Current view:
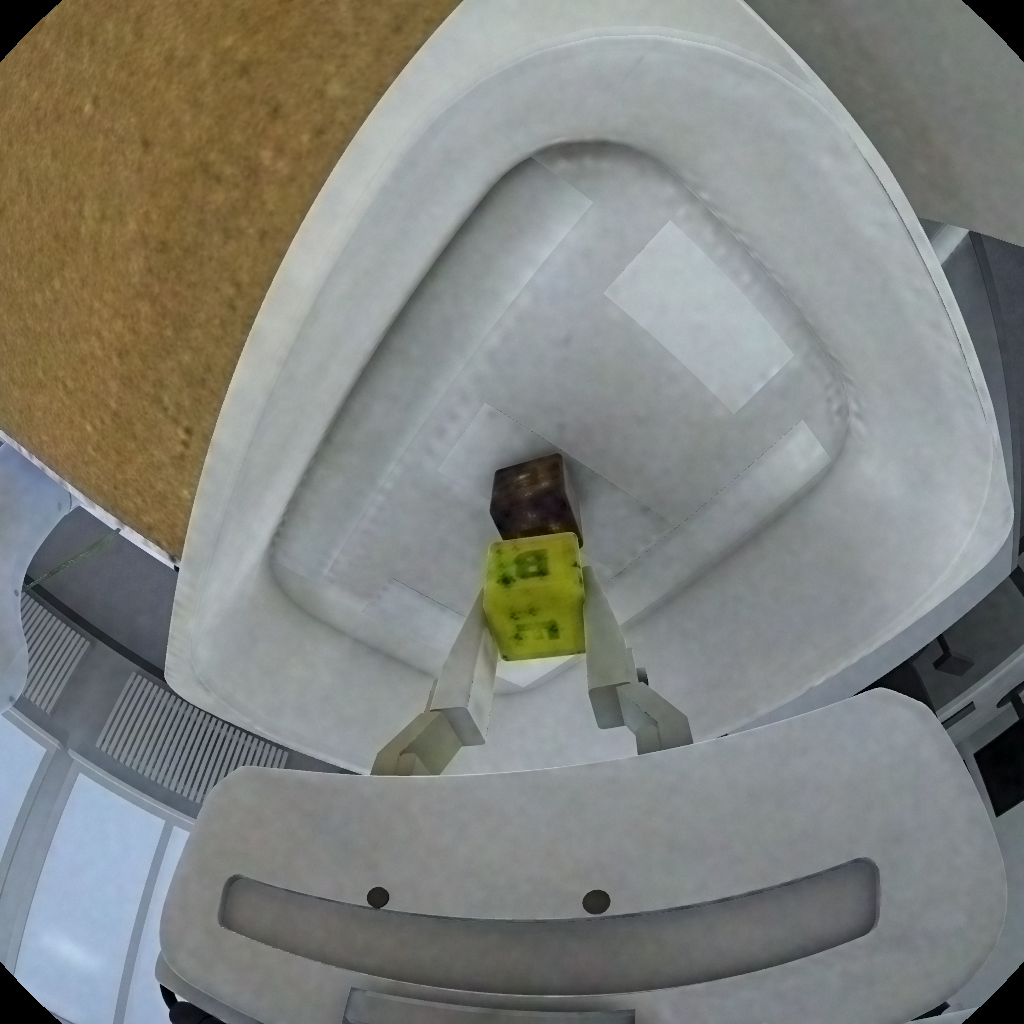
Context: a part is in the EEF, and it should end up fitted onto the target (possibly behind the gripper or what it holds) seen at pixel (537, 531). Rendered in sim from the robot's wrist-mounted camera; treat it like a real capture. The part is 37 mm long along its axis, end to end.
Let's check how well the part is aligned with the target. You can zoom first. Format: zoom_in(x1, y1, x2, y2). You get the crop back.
zoom_in(410, 410, 620, 620)
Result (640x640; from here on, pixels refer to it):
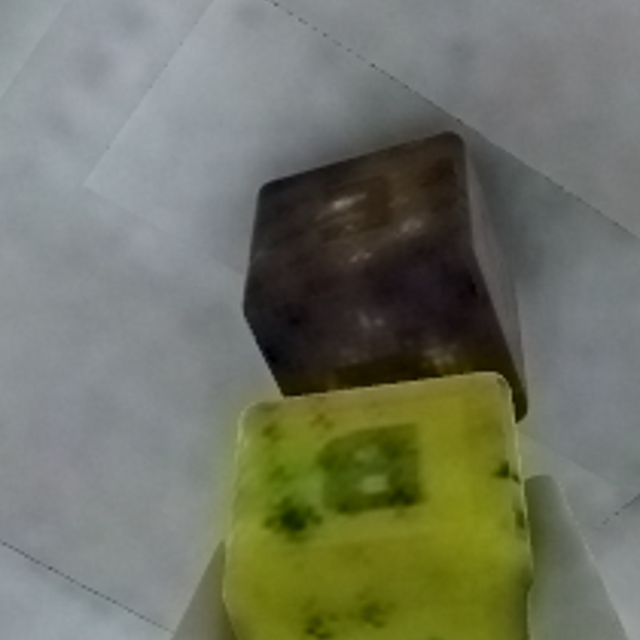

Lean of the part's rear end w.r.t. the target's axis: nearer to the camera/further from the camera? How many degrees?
nearer, 1°

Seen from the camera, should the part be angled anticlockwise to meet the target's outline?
Yes

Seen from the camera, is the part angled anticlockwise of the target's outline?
No

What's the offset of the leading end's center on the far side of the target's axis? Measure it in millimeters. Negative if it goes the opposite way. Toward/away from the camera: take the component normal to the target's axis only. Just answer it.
0.2

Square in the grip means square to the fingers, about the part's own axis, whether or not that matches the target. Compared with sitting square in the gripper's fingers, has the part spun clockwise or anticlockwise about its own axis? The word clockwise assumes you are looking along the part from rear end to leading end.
clockwise

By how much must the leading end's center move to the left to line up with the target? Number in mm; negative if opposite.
0.2

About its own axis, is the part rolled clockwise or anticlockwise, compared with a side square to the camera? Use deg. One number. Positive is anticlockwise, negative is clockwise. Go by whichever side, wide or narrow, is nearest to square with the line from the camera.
8

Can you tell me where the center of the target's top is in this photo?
(389, 371)

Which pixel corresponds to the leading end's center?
(390, 477)

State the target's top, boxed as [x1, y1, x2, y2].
[240, 252, 528, 475]

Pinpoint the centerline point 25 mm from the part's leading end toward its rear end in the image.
(393, 609)

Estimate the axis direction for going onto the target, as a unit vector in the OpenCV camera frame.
[0.04, -0.61, 0.79]

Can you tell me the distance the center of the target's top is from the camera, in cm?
21.9 cm

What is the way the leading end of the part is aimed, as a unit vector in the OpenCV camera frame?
[0.03, -0.59, 0.81]

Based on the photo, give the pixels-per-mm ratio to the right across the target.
6.5

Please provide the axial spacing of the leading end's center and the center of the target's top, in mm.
23.1 mm

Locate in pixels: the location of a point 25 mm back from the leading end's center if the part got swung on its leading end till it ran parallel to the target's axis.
(390, 612)

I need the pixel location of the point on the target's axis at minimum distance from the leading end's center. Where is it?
(389, 476)

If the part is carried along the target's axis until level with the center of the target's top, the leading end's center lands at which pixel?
(390, 372)
